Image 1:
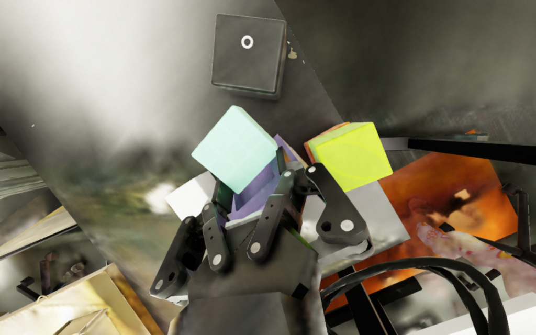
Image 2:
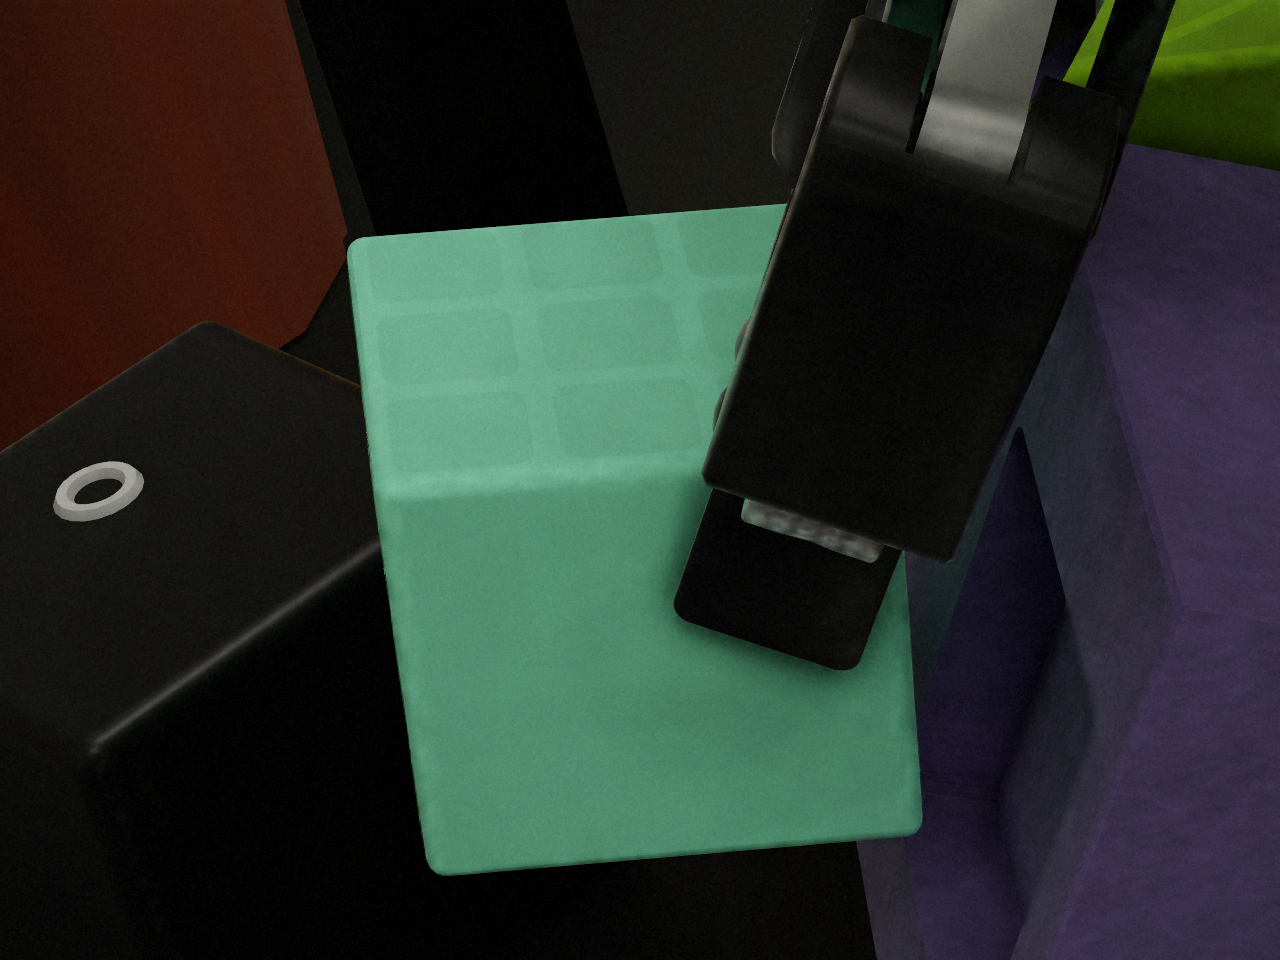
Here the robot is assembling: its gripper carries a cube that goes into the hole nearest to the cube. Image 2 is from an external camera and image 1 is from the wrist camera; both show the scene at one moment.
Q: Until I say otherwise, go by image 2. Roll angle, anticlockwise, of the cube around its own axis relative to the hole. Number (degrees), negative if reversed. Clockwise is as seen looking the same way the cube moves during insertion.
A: +2
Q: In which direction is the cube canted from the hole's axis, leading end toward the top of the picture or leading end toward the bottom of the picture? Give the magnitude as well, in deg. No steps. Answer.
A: 17° up
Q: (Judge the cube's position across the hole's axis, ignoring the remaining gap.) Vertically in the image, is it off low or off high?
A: High
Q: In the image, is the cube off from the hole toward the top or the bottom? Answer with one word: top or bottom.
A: top
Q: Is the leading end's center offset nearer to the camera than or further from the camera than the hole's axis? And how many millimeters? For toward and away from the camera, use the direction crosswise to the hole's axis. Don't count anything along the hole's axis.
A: 12 mm further
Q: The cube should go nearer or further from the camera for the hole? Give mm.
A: Nearer, 12 mm.
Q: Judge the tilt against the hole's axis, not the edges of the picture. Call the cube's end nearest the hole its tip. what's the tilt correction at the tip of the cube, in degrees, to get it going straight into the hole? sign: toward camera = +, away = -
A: -8°
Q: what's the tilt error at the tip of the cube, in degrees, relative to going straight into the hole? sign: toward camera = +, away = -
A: +8°
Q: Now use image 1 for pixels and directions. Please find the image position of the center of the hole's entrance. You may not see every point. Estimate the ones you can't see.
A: [251, 180]
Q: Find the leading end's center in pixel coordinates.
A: [259, 166]
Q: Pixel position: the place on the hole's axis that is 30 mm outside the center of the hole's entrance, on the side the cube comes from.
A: [232, 167]
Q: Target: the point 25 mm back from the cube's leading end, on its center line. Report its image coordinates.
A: [242, 150]
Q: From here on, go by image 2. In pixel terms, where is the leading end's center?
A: [874, 511]
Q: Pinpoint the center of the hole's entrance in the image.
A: [988, 756]
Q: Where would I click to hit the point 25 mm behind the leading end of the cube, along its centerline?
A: [666, 539]
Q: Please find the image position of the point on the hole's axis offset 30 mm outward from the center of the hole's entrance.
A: [740, 718]
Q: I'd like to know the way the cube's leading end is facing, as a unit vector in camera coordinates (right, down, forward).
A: [0.99, -0.13, 0.05]
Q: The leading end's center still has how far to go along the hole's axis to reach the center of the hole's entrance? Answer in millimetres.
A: 15 mm
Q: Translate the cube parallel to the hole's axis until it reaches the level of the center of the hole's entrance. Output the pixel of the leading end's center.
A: [996, 531]
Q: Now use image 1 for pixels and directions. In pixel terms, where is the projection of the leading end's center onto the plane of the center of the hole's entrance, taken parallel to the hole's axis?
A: [268, 173]
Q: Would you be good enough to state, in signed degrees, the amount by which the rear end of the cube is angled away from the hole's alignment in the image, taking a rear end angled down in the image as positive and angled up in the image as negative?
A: -3°
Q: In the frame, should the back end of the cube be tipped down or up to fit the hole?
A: down
